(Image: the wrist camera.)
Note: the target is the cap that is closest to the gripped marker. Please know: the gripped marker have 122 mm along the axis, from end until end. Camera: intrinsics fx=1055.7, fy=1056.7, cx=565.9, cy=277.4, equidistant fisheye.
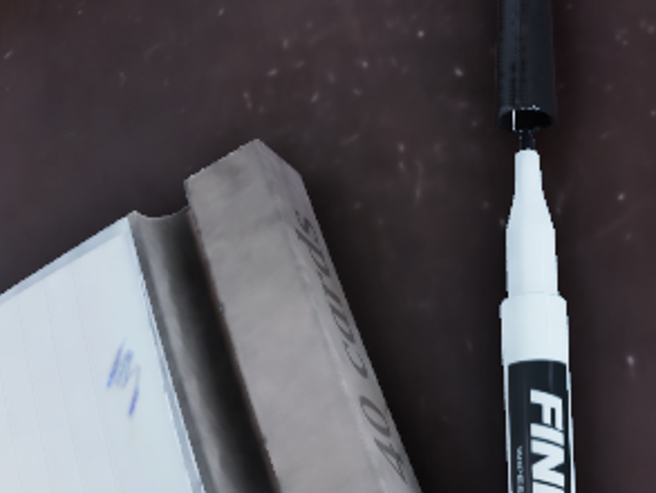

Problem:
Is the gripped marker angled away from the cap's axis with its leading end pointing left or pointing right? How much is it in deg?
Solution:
Left, 1 degree
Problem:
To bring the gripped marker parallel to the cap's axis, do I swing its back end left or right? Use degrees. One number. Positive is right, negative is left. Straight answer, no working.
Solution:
-1
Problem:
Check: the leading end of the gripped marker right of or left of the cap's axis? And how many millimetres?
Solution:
Right, 0.1 mm
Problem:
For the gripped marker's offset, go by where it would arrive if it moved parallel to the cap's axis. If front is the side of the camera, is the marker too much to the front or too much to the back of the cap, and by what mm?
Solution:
Too much to the back, 1.9 mm.
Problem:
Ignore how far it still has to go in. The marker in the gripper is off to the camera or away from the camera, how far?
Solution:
Away from the camera, 1.9 mm.
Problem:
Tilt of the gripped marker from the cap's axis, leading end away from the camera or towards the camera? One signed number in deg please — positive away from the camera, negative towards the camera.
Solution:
4
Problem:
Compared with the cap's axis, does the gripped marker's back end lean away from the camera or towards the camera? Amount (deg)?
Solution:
Towards, 4 degrees
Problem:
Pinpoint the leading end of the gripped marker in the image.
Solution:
[525, 128]
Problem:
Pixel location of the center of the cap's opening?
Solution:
[525, 121]
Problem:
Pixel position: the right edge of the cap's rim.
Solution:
[550, 120]
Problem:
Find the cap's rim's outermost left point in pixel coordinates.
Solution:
[500, 121]
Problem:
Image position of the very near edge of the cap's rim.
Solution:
[525, 110]
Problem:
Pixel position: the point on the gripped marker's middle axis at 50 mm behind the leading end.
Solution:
[538, 400]
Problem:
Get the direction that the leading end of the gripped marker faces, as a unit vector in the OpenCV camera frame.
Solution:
[-0.05, -0.93, 0.35]
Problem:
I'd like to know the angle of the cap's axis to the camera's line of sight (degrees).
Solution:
65 degrees
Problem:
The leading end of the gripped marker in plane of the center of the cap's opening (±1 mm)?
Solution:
Yes
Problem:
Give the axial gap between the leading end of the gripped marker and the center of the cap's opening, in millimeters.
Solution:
0.6 mm
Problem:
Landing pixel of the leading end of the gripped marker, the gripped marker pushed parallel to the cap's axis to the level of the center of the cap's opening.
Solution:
[525, 125]
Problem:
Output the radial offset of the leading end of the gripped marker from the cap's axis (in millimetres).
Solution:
1.9 mm
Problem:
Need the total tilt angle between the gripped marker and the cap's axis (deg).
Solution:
4 degrees
